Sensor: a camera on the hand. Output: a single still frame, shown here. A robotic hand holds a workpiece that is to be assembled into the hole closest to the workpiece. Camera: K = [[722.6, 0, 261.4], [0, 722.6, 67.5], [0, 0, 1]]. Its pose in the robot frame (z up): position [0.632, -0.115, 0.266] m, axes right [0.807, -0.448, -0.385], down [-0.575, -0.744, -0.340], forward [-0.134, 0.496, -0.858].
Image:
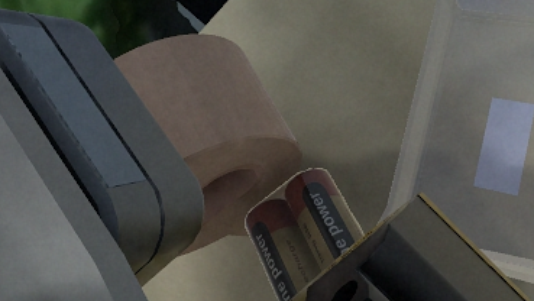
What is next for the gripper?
Tilt the workpiece's tail end 3° right and 11° farther from the camera, pivoting on its leading end. Shift the workpiece 21 mm left and 10 mm closer to the camera. Then slide it straight in.
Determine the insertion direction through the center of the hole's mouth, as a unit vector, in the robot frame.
[0.00, 1.00, 0.00]
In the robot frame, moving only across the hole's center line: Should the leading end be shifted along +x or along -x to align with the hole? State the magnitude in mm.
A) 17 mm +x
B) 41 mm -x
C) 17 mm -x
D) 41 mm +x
C
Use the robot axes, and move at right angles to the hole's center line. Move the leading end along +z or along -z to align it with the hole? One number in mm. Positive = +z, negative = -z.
16
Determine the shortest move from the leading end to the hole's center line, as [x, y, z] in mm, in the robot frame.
[-17.1, 0.0, 15.6]
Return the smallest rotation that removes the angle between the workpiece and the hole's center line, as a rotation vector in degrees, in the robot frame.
[12, 0, 0]
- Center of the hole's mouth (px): (205, 205)
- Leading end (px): (285, 195)
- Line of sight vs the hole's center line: 68°
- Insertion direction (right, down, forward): [-0.45, -0.74, 0.50]
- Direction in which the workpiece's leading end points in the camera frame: [-0.37, -0.65, 0.66]
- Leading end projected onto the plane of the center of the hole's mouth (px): (277, 181)
